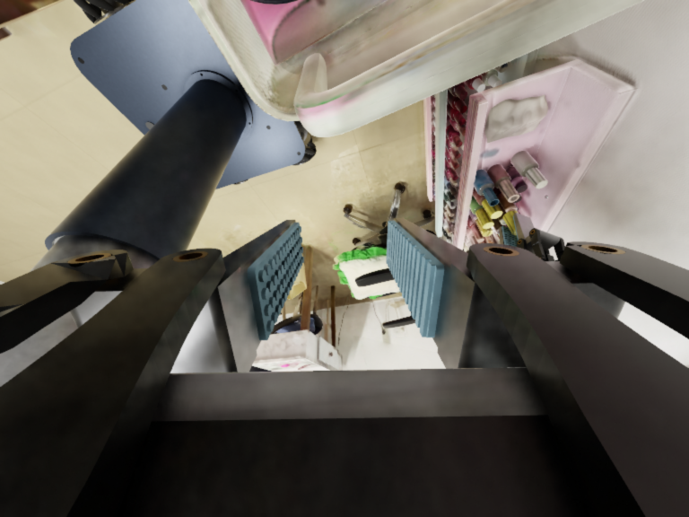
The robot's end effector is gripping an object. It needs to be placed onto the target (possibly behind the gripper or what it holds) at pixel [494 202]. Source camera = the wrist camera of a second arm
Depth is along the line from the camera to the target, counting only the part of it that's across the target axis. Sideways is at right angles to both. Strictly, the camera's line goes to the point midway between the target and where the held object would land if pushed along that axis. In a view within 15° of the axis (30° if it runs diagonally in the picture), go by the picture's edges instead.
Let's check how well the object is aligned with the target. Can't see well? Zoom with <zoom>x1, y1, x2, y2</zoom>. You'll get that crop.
<zoom>480, 170, 580, 270</zoom>
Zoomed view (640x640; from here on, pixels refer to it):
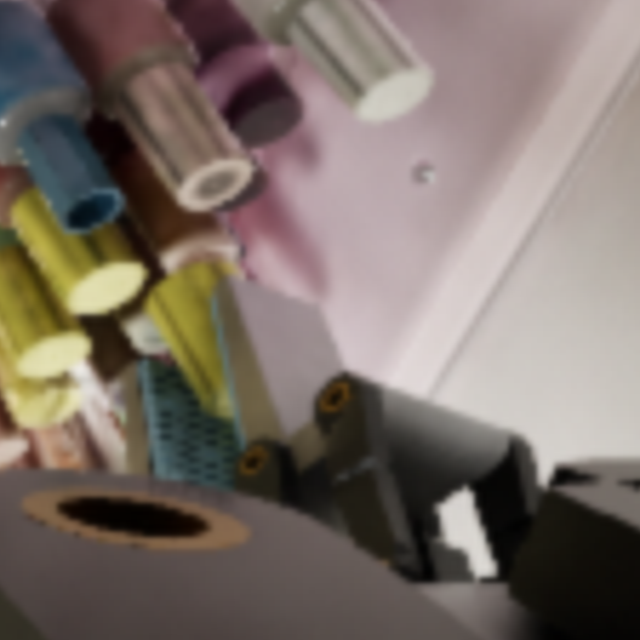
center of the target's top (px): [90, 211]
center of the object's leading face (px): [191, 289]
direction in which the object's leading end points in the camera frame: [-0.03, -0.83, 0.56]
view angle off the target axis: 52°
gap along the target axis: 36 mm
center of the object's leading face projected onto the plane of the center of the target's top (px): [132, 195]
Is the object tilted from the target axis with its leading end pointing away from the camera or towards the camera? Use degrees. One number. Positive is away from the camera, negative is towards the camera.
-1
